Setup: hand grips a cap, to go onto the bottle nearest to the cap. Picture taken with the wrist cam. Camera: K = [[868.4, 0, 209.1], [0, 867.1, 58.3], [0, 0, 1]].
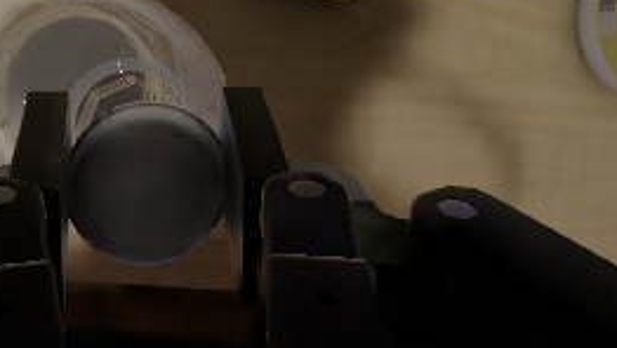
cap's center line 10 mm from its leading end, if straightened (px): (157, 189)

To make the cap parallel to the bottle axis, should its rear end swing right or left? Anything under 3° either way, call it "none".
right

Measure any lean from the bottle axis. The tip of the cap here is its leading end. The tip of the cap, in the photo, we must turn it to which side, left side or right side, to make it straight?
left
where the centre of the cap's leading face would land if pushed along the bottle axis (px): (123, 155)
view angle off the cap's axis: 8°

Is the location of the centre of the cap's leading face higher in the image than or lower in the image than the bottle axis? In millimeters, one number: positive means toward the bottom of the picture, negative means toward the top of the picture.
+4.7
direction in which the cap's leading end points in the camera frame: [-0.10, 0.00, 0.99]
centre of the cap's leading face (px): (147, 179)
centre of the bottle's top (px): (135, 133)
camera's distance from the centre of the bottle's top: 18.8 cm
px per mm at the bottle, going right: 4.6
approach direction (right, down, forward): [-0.23, -0.03, 0.97]
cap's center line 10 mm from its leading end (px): (149, 187)
